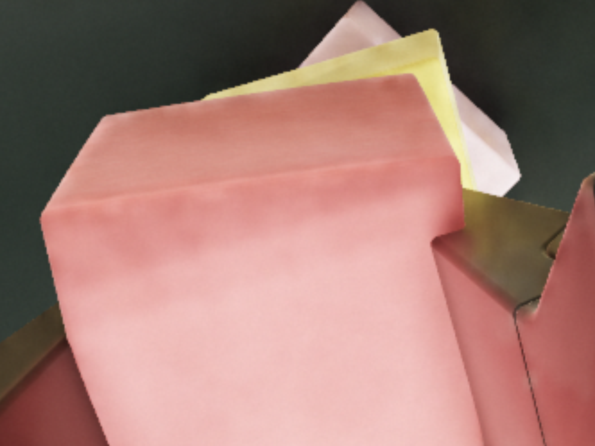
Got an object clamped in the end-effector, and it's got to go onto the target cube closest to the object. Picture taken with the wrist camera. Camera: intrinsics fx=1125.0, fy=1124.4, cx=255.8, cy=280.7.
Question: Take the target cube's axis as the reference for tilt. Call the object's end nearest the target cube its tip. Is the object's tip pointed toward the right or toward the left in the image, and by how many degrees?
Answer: Toward the left, 8°
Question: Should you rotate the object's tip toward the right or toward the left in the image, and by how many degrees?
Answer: Toward the right, 8°
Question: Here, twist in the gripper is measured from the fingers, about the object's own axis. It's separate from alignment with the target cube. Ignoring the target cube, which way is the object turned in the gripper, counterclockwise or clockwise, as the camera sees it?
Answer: It's turned clockwise in the gripper.
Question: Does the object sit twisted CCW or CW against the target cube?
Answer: It sits twisted 9° CW.
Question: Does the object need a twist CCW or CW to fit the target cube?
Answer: It needs a 9° twist CCW.
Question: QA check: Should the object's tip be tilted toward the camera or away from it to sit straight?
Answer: The tip should be tilted 2° away from the camera.
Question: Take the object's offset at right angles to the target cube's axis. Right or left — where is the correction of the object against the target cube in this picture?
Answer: Right
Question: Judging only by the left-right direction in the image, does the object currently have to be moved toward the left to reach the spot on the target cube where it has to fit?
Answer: No
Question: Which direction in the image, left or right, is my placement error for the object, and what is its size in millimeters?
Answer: Left, 5.6 mm
